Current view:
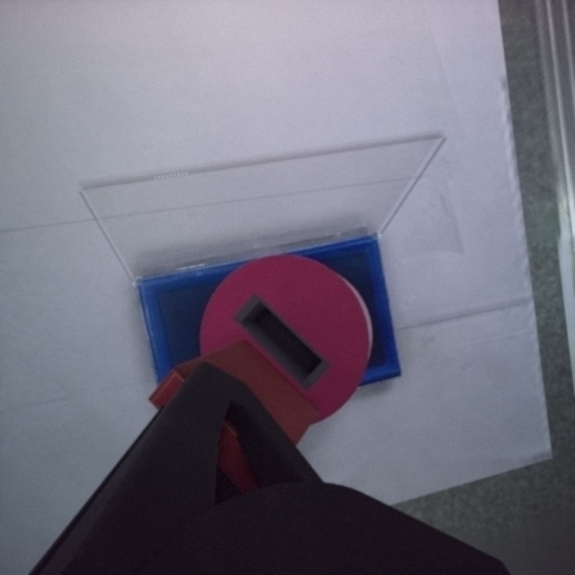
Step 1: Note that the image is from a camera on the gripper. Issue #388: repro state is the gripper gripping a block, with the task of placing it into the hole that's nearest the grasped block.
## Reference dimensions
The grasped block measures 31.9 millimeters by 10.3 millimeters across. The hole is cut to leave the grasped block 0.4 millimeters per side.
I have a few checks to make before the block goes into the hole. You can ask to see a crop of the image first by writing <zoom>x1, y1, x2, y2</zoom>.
<zoom>190, 220, 430, 460</zoom>
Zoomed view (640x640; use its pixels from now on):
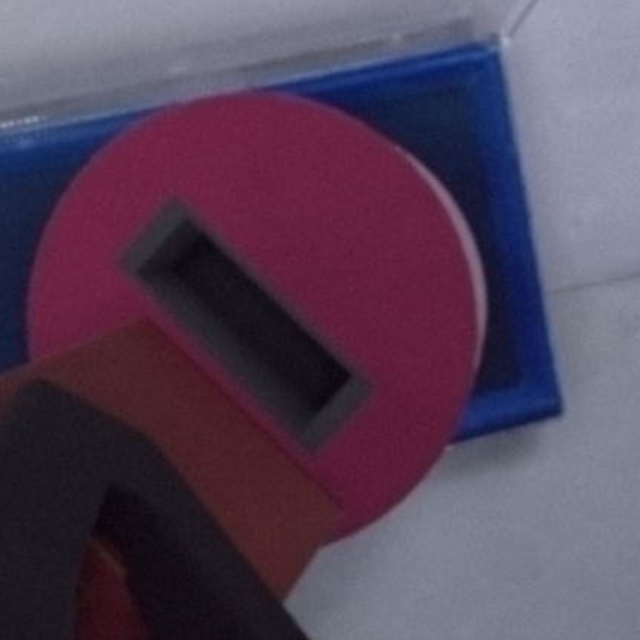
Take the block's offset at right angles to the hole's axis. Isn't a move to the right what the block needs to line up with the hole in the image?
No
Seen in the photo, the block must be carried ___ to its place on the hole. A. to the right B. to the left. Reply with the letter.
B
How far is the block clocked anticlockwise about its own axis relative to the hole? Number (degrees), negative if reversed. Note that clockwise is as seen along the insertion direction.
0
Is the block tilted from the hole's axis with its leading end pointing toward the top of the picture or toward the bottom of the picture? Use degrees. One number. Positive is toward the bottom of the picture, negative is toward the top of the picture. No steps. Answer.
-4
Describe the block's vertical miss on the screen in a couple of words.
Too far down
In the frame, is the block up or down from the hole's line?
It's down from the line in the frame.
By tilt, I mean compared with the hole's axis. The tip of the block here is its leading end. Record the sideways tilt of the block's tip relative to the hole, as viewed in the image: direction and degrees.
Right, 4°
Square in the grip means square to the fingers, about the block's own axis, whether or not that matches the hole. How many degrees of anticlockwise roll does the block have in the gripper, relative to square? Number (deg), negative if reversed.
+1
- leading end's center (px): (218, 440)
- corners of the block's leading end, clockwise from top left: (148, 314), (347, 507), (290, 569), (96, 376)
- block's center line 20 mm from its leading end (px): (156, 490)
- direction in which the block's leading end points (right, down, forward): [0.28, -0.04, 0.96]
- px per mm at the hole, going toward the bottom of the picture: 7.1
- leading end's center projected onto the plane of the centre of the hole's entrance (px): (268, 404)
